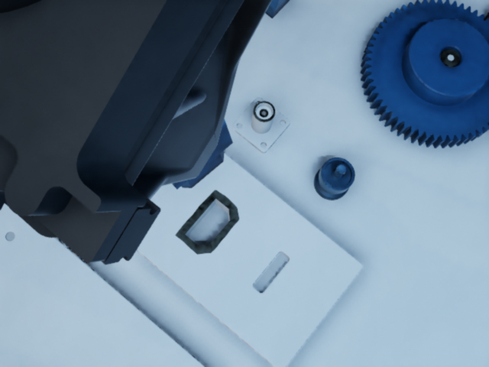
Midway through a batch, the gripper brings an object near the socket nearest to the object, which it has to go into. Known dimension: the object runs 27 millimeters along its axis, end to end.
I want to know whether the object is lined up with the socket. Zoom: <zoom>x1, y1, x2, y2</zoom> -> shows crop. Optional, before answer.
<zoom>110, 130, 280, 300</zoom>
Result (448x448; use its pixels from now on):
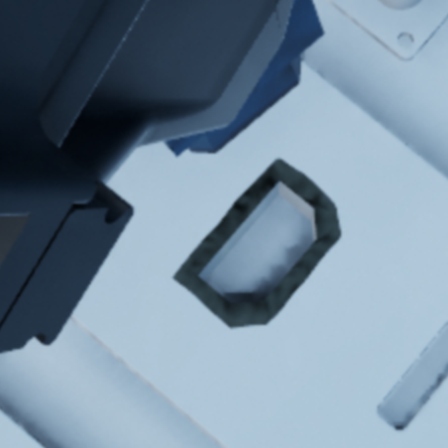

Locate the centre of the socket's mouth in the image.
(264, 247)

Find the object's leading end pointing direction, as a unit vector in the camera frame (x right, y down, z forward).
[0.13, 0.35, 0.93]

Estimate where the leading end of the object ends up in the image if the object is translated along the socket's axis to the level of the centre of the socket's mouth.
(241, 186)

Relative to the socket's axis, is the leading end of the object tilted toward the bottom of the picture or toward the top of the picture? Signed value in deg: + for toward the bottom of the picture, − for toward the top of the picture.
+6.5

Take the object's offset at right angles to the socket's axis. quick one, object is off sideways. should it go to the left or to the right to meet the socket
to the right

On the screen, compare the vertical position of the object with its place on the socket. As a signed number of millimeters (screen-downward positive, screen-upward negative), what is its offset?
-8.9 mm

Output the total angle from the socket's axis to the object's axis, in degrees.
12.4

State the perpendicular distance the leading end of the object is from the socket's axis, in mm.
9.6
